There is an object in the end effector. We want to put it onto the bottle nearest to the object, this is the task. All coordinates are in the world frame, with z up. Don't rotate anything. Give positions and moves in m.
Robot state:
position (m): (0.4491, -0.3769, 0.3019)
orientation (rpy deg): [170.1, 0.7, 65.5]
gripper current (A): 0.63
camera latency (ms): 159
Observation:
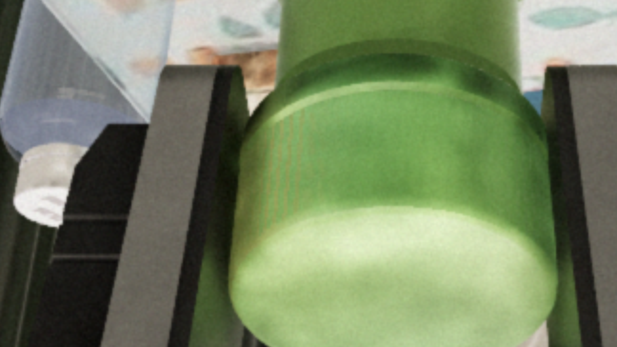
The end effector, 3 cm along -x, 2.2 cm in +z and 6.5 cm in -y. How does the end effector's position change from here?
(-0.0300, -0.0650, 0.0220)
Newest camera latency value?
159 ms
